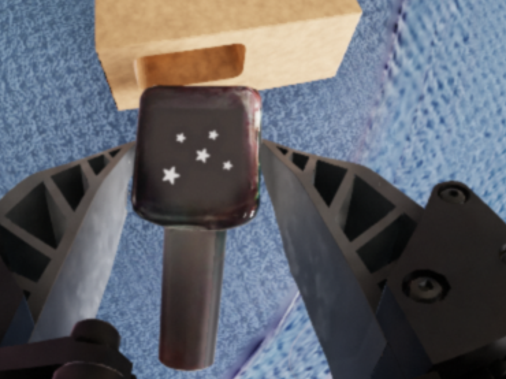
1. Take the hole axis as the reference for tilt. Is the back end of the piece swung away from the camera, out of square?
Yes
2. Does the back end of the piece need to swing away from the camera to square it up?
No
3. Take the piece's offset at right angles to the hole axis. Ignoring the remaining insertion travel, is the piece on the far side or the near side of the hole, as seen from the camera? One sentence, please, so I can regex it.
It is on the near side.
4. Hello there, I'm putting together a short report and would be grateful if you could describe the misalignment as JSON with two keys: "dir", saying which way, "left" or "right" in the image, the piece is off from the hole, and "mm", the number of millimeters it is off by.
{"dir": "right", "mm": 2.2}
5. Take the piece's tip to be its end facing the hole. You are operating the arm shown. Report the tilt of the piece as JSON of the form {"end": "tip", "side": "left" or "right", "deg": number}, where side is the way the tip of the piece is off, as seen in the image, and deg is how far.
{"end": "tip", "side": "right", "deg": 12.7}
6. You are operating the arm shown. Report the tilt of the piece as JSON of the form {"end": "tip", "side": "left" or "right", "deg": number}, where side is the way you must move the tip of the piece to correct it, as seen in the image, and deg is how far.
{"end": "tip", "side": "left", "deg": 12.7}
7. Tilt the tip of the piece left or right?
Left
